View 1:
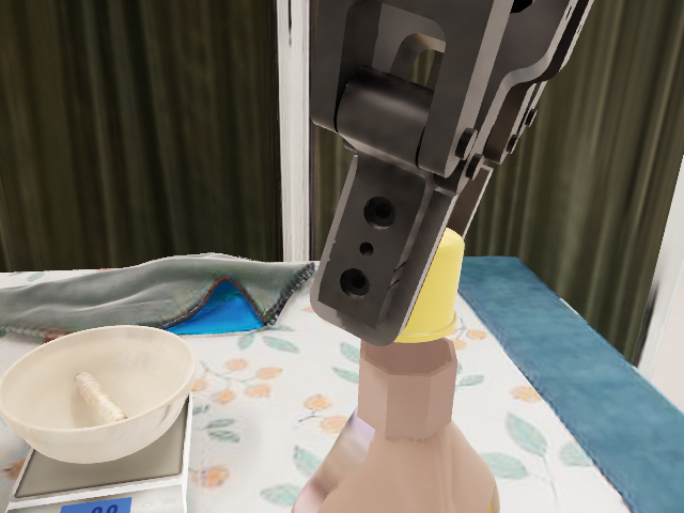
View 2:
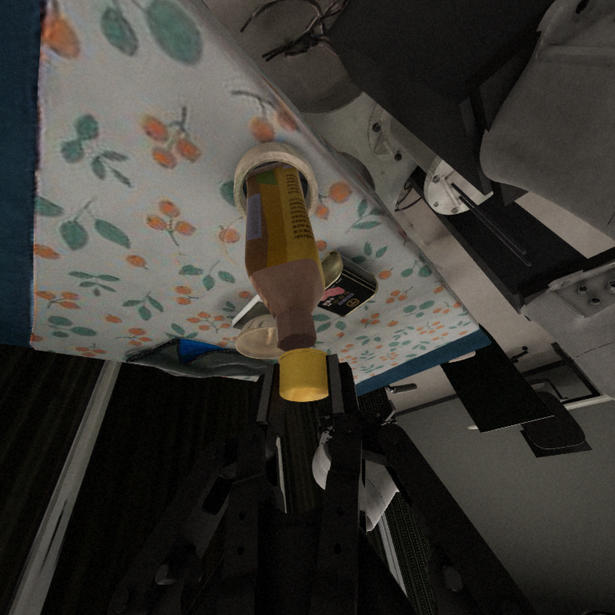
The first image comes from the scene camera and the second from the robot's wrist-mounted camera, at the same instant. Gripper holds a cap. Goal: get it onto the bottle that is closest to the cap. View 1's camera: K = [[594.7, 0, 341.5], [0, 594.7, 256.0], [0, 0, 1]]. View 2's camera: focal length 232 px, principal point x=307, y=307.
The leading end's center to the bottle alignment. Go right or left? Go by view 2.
Left
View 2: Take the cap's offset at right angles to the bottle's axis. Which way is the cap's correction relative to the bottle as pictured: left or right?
Left
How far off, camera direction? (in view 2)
3.6 mm too far from the camera.
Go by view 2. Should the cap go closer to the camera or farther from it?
Closer
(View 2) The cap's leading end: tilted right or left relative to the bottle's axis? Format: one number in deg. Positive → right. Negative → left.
6
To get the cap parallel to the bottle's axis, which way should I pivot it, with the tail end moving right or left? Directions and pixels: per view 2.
Right
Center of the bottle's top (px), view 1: x=407, y=348
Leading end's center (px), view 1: x=391, y=314
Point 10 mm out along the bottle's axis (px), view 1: x=410, y=315
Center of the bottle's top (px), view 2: x=297, y=343
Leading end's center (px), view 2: x=304, y=359
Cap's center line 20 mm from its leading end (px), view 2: x=305, y=391
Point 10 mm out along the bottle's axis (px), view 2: x=298, y=357
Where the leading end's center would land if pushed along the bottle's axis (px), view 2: x=301, y=345
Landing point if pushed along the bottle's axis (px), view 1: x=389, y=349
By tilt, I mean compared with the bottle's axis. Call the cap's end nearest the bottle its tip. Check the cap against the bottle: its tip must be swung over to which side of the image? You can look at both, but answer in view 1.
Right
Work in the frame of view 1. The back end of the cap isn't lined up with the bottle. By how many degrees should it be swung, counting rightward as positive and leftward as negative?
-3°
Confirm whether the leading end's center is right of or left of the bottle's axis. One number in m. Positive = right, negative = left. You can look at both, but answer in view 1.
-0.0047
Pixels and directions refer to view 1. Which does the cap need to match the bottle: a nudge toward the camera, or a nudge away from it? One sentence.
It needs a nudge away from the camera.
